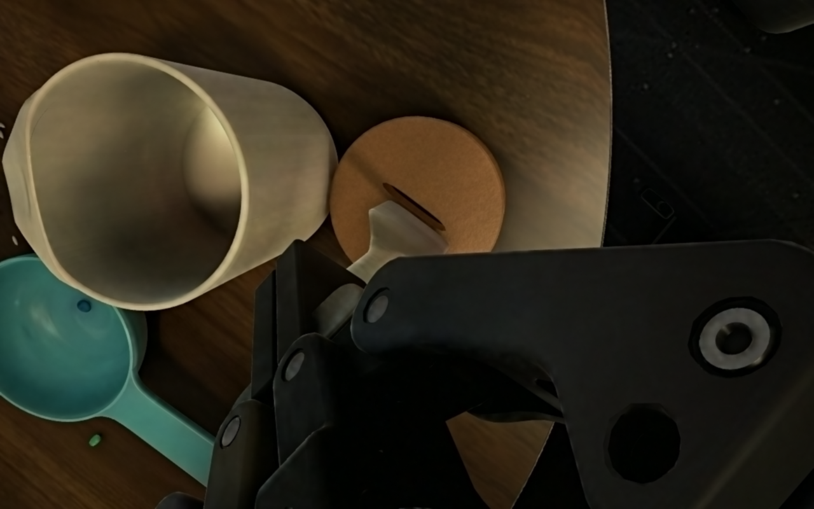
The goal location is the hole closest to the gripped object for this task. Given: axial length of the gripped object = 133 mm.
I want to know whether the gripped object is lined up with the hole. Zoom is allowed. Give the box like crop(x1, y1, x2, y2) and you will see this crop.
crop(320, 120, 500, 300)
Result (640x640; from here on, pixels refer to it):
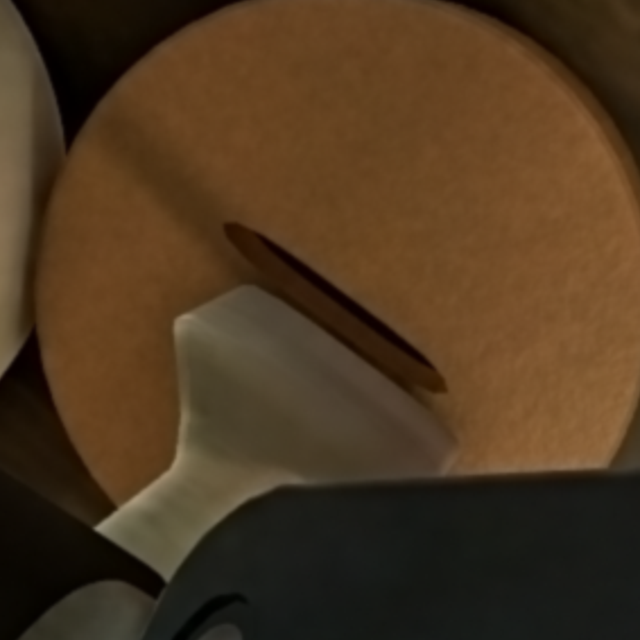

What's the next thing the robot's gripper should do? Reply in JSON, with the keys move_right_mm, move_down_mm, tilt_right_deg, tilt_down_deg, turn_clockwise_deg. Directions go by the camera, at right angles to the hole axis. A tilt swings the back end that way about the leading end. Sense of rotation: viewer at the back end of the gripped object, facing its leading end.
{"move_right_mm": -2.3, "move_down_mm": -6.5, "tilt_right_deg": 1, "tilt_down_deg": -1, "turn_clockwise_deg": 0}
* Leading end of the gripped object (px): [352, 367]
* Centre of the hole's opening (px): [335, 307]
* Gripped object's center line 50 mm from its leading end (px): [256, 452]
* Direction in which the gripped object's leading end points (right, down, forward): [0.19, -0.21, 0.96]

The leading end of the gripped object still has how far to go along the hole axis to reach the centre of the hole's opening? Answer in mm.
Hard to tell from nearly end-on: probably 0 to 9 mm. A look from the side would settle it.
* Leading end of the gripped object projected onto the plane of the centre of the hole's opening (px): [354, 364]
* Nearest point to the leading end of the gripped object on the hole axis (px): [331, 309]
